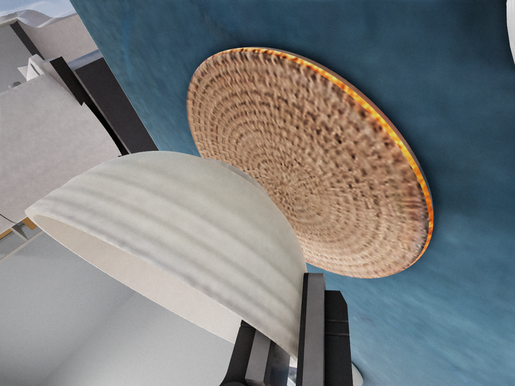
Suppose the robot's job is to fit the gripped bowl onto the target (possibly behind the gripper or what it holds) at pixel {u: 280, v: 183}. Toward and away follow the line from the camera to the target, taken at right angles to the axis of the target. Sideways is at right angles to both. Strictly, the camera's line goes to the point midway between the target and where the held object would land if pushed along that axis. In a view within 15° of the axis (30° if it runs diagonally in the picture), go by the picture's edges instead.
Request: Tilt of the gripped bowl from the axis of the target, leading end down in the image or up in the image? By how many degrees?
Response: 14° up

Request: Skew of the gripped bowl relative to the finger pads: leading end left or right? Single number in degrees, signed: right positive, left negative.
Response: 17

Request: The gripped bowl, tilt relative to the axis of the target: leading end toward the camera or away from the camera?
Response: away

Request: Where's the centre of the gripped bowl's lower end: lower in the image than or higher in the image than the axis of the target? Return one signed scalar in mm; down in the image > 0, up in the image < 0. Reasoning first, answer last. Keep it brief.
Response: Leading end at (229, 193), target at (280, 183)
Gap along the axis ≈ 30.7 mm
Pushed straight on, it lands at (265, 159)
Its miss has a component of 27.7 px up in the image
Scale that way ≈ 1.72 px/mm
Offset = 27.7 / 1.72 = 16.1 mm
Answer: -16.1

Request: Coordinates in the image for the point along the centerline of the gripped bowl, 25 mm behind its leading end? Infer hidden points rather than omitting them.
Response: (204, 233)

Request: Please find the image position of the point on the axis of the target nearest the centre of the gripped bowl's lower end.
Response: (246, 218)
